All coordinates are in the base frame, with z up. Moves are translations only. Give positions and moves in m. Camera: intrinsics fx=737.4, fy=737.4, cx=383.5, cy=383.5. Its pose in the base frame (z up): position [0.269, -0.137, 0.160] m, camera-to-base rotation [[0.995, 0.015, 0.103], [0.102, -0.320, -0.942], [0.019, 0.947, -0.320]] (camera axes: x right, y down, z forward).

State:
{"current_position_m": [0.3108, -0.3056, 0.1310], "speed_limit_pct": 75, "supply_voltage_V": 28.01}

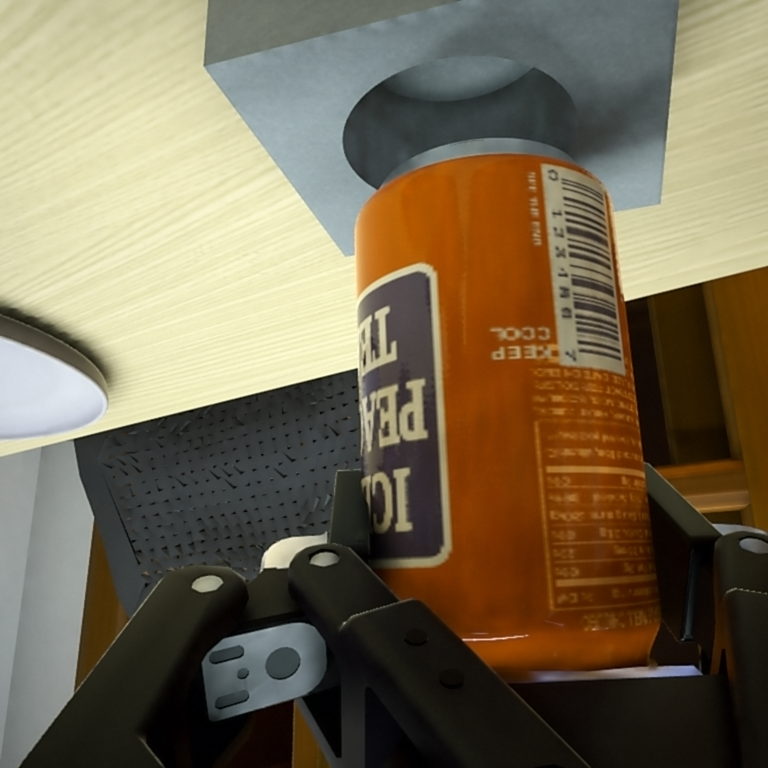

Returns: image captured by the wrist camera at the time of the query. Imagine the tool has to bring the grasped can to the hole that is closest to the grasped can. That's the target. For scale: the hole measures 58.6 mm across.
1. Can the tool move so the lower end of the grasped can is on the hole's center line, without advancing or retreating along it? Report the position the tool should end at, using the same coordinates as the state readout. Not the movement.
[0.3093, -0.3159, 0.1310]

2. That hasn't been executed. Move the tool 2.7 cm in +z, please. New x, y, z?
[0.3108, -0.3056, 0.1580]
